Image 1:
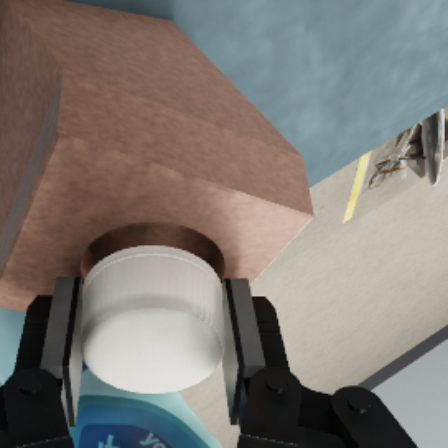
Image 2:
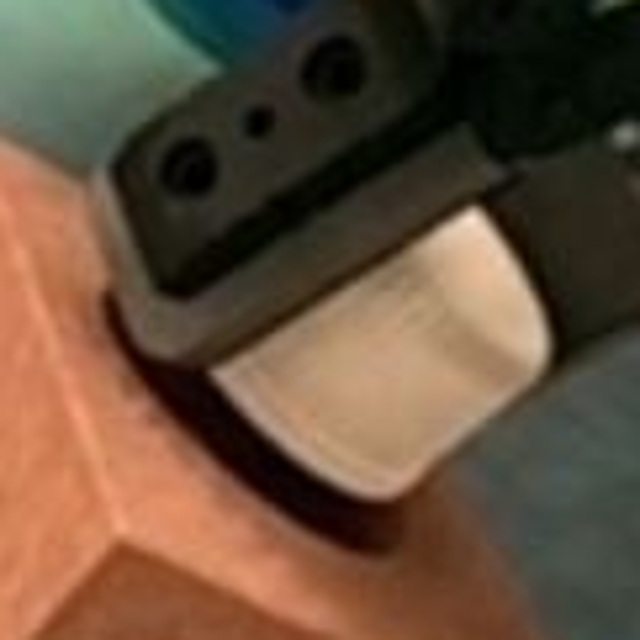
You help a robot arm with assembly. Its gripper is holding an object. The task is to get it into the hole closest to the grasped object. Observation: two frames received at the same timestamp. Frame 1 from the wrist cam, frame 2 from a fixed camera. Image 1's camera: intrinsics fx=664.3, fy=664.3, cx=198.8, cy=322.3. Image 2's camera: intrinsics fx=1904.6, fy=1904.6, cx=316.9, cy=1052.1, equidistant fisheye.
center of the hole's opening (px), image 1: (153, 270)
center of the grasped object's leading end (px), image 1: (152, 296)
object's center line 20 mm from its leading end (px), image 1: (153, 351)
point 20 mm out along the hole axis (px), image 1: (154, 329)
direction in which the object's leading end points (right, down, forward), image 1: [-0.05, -0.76, 0.65]
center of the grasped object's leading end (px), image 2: (275, 342)
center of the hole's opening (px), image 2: (259, 412)
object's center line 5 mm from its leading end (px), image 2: (311, 313)
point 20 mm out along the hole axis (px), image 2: (390, 276)
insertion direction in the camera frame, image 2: [-0.66, 0.56, 0.49]
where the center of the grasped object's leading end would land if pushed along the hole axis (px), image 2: (237, 383)
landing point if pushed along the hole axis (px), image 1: (152, 279)
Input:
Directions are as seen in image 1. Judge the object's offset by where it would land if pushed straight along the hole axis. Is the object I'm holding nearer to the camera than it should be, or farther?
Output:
It's farther than it should be.
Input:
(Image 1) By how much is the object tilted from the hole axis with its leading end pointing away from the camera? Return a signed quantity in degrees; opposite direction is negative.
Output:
8
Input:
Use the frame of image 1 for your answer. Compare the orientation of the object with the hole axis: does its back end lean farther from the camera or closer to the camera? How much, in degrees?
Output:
closer, 8°
